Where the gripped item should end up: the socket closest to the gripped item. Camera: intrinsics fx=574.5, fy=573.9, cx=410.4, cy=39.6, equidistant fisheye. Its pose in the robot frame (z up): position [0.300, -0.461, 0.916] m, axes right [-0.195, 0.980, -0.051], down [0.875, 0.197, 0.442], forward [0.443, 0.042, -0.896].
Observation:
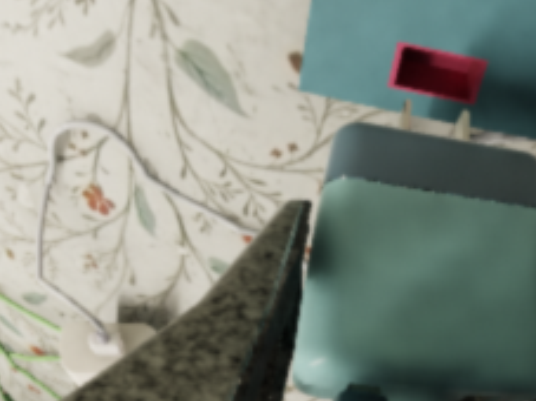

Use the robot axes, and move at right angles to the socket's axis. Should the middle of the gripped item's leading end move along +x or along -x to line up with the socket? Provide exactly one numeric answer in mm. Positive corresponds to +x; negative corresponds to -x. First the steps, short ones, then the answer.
Move right ≈ 0.5 mm, along [-0.19, 0.98, 0.00]
Move to the far side ≈ -1.1 mm, along [0.98, 0.19, 0.00]
x: 0.5 × -0.19 + -1.1 × 0.98 = -1.2 mm
Answer: -1.2
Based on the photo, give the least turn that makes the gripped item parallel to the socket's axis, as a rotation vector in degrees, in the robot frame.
[2, -16, 0]
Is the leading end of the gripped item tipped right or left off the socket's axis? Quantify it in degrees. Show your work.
Leading end at (434, 110)
50 mm back along its center line: (422, 333)
If it were straight, that would be at (428, 292)
The difference has a component of 5.0 px left
At about 6.33 px/mm, that's 5.0 / 6.33 = 0.8 mm
Its tail end leans asin(0.8 / 50) = 1° that way, so its leading end points right
Answer: 1 deg right
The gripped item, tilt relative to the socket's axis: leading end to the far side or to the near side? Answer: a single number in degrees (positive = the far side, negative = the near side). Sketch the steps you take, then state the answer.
If it were straight, the gripped item would be seen about 33° from end-on
It's seen about 50° from end-on
Its tail end leans 50 - 33 = 17° to the far side, so its leading end points to the near side
Answer: -17
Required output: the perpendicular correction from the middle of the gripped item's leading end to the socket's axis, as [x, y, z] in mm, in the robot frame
[-1.1, 0.2, 0.0]
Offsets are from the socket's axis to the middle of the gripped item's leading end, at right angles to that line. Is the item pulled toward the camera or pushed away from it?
pushed
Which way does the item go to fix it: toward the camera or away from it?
Toward the camera, 1.1 mm.
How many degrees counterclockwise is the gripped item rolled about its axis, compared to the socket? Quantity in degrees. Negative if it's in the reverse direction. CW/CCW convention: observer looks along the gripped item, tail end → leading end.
-1
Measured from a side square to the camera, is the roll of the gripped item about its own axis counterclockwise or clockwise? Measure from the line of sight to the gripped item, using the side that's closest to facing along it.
clockwise
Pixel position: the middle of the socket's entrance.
(437, 74)
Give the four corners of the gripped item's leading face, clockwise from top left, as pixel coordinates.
(405, 95), (469, 107), (461, 124), (399, 113)
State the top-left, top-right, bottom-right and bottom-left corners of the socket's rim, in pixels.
(403, 45), (481, 62), (469, 100), (394, 85)
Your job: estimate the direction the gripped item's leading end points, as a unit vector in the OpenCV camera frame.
[0.06, -0.68, 0.73]
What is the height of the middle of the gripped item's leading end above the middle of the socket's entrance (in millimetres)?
14.2
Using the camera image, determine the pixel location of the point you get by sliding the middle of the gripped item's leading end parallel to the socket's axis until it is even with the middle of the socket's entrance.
(435, 77)
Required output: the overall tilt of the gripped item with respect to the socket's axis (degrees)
16
